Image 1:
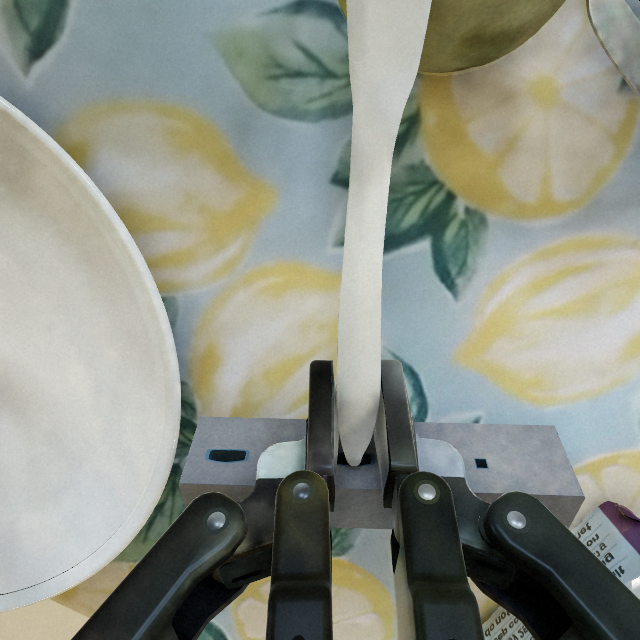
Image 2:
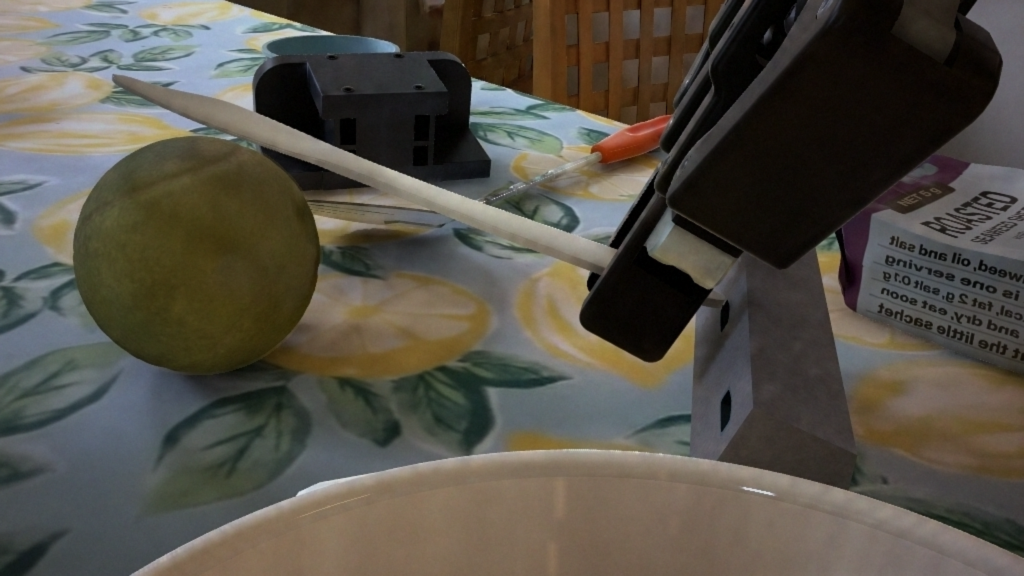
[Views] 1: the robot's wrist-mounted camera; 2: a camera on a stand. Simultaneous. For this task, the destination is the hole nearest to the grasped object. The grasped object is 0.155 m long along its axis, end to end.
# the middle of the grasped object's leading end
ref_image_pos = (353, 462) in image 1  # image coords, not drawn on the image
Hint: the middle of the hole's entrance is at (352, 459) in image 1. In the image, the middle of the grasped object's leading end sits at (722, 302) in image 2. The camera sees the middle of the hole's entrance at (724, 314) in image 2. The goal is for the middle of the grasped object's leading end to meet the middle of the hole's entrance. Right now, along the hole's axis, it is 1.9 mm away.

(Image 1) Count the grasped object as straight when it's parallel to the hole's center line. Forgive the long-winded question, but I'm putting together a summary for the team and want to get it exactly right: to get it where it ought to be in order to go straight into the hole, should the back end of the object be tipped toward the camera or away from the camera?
Toward
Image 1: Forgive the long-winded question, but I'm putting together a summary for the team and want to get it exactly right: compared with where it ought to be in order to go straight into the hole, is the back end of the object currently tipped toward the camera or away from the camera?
Away
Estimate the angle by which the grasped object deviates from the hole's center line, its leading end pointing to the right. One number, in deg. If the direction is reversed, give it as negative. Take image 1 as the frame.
-1
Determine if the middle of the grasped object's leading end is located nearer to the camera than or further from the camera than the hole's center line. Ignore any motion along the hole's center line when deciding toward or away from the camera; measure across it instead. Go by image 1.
Nearer
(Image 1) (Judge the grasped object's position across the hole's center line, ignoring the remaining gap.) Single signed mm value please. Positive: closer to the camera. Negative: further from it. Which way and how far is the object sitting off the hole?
2.6
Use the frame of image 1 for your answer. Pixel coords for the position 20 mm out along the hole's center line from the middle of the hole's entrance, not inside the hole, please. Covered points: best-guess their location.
(354, 416)
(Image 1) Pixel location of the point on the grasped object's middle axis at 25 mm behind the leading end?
(357, 401)
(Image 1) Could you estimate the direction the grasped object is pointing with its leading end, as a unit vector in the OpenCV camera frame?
[-0.01, 0.85, 0.53]
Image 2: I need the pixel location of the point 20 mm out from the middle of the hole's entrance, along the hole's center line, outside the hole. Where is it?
(648, 279)
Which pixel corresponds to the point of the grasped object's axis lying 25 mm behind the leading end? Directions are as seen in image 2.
(623, 265)
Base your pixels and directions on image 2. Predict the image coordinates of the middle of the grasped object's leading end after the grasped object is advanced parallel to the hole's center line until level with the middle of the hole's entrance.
(730, 305)
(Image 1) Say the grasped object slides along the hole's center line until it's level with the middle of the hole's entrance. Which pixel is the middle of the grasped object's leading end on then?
(353, 466)
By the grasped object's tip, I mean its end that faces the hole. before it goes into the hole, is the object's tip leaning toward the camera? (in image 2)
yes
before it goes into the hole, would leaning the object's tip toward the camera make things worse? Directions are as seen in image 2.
yes
